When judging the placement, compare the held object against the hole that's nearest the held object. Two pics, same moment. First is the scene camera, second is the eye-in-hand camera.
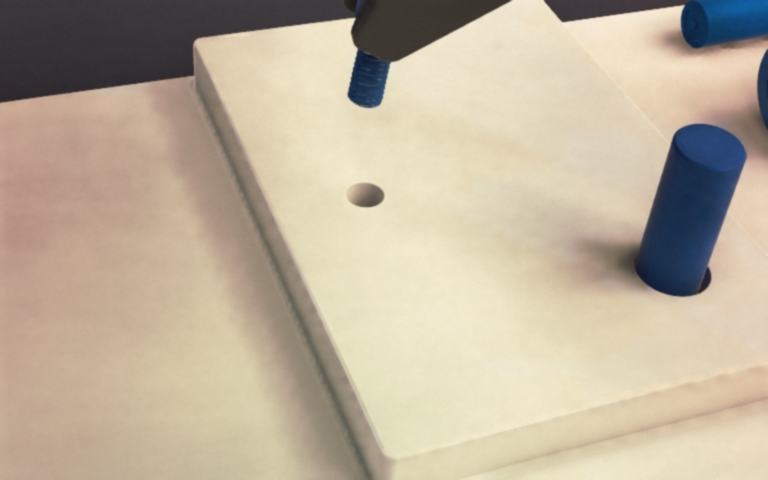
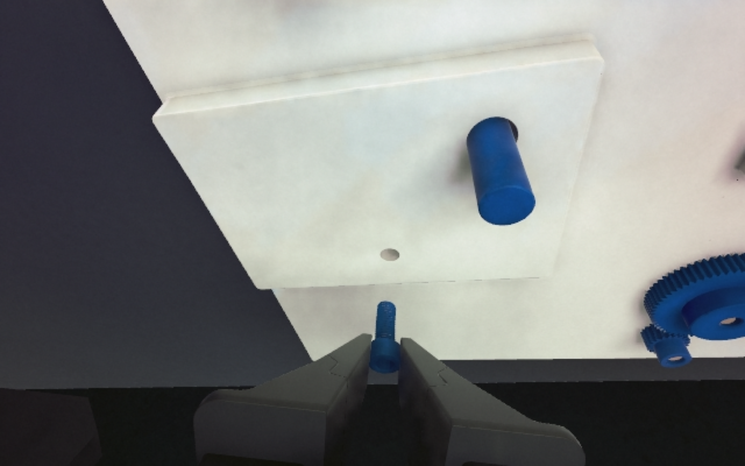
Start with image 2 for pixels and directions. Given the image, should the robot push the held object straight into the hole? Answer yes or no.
No. Tilt the held object's tail end 8° to the far side, pivoting on its leading end. Move the held object 1.8 mm to the near side. Then slide it straight in.
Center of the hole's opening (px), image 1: (364, 194)
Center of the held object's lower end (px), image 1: (364, 98)
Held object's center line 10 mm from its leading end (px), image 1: (373, 61)
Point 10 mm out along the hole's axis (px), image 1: (367, 161)
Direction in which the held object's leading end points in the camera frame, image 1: [-0.20, 0.74, 0.64]
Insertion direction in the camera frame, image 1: [-0.07, 0.75, 0.66]
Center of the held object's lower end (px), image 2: (386, 307)
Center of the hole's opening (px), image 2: (389, 255)
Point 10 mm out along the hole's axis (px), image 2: (388, 272)
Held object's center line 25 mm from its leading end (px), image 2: (384, 358)
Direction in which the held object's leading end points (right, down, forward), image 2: [0.06, -0.63, 0.78]
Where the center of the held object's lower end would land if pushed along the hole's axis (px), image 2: (389, 257)
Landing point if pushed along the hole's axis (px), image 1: (357, 194)
